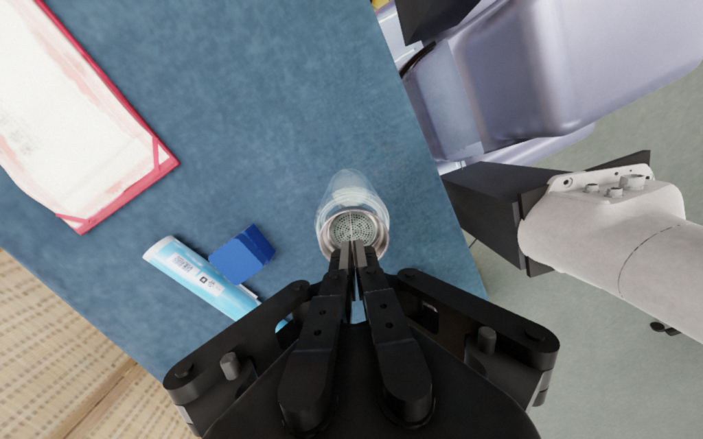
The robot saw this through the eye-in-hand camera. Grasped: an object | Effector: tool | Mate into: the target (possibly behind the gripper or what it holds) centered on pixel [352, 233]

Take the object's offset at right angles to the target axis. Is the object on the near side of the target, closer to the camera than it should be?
Yes
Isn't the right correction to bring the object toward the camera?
No
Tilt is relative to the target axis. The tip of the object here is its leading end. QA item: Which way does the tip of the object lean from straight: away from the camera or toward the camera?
The tip leans 8° toward the camera.
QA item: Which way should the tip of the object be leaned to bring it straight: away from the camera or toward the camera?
The tip should be leaned 8° away from the camera.
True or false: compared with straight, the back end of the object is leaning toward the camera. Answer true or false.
false
